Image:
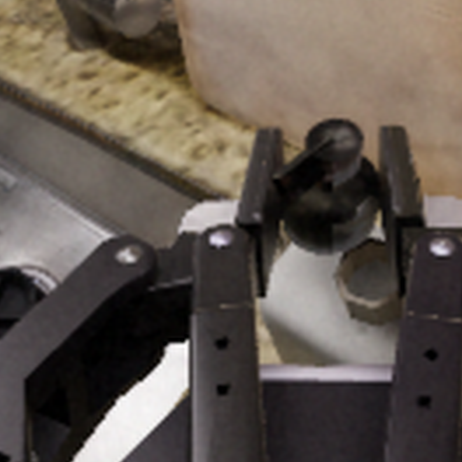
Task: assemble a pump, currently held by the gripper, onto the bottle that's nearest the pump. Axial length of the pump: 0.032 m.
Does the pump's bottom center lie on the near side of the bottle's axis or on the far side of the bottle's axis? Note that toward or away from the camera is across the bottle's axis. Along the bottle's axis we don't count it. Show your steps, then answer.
Bottom at [329, 215], bottle at [372, 270]
Gap along the axis ≈ 6.0 mm
Pushed straight on, it lands at [333, 229]
Its miss has a component of 50.4 px to the far side
Scale that way ≈ 3.31 px/mm
Offset = 50.4 / 3.31 = 15.2 mm
Answer: far side

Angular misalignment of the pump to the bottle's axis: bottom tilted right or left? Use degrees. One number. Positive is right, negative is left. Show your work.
Bottom at [329, 215]
30 mm back along its center line: [334, 139]
If it were straight, that would be at [309, 139]
The difference has a component of 24.3 px right
At about 4.16 px/mm, that's 24.3 / 4.16 = 5.8 mm
Its top leans asin(5.8 / 30) = 11° that way, so its bottom points left
Answer: -11

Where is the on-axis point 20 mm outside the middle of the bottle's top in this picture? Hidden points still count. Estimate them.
[361, 223]
